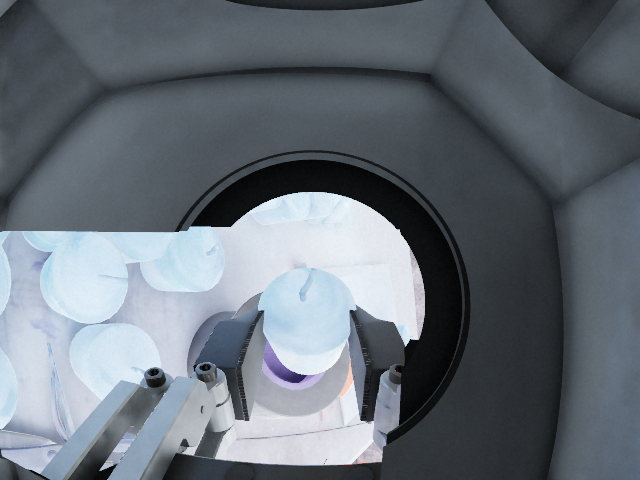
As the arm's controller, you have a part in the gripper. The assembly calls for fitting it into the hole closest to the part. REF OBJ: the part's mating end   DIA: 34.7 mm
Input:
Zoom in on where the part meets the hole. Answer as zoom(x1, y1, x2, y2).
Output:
zoom(230, 200, 510, 480)
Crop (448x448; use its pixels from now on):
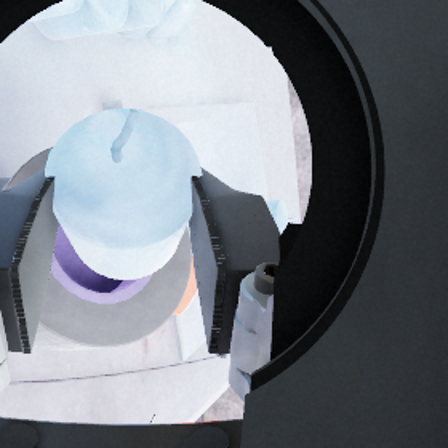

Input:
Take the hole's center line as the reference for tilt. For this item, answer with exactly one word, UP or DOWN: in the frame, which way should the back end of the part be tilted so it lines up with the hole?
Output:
DOWN

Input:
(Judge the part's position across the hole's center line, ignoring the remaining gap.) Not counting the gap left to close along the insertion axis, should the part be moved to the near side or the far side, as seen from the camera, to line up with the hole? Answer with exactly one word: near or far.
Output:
near

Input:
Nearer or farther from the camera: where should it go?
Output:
nearer

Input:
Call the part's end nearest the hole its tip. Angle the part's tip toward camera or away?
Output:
toward
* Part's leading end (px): [125, 229]
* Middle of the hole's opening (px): [102, 240]
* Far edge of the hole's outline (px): [141, 218]
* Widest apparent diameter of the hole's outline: 107 px
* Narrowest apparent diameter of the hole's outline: 94 px
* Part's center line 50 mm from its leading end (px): [122, 153]
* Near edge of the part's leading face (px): [81, 260]
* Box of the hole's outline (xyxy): [50, 189, 149, 292]
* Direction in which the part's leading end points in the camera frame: [-0.02, 0.62, 0.78]
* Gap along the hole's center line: 13.6 mm
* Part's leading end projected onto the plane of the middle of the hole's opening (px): [106, 239]
